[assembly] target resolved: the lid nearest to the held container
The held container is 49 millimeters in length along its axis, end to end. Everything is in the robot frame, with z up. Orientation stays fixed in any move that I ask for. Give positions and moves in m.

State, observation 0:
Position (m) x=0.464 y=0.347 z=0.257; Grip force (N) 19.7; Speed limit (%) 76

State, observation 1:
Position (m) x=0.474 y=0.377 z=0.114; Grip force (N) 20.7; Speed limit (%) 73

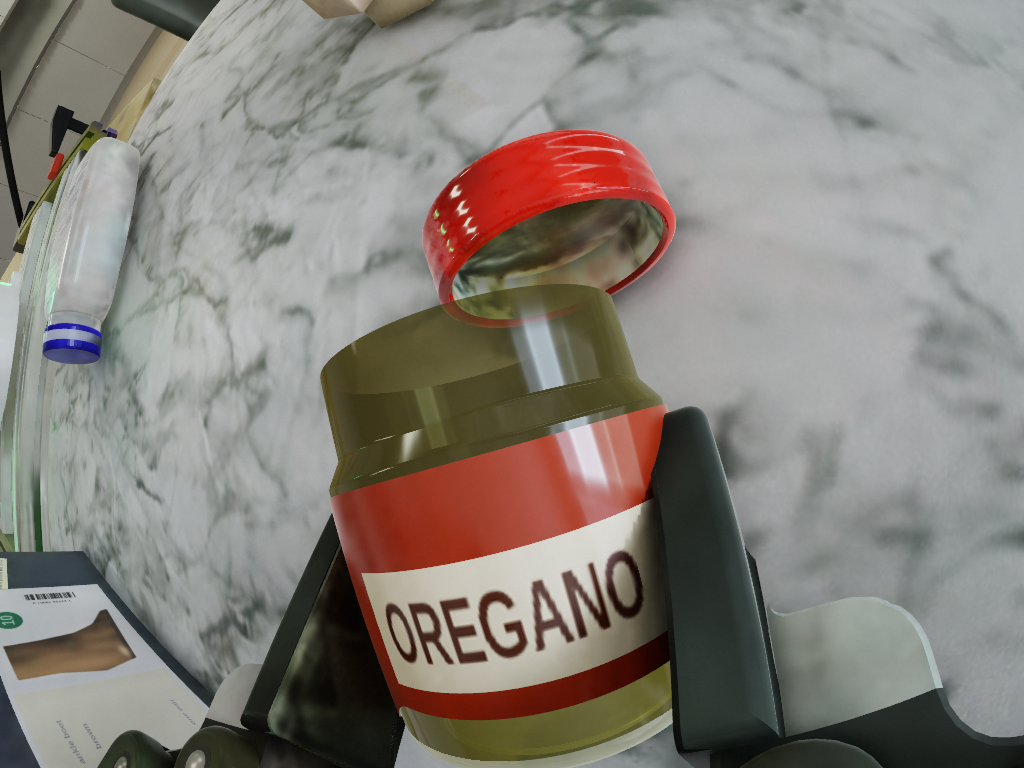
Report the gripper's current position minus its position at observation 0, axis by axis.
x=0.010 y=0.030 z=-0.143
